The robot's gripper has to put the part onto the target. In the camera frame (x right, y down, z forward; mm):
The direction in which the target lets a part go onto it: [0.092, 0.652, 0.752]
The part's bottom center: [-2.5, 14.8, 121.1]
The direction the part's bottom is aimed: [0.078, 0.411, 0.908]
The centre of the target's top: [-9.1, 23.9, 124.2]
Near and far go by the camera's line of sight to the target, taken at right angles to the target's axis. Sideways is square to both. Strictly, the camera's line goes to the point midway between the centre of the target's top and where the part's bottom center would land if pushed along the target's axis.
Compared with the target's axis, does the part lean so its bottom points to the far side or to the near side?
Far side
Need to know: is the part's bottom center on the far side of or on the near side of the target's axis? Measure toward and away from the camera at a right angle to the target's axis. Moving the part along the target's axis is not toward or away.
Far side
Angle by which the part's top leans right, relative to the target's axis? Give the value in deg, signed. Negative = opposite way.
-3.2
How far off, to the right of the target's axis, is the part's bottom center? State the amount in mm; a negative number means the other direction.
8.2
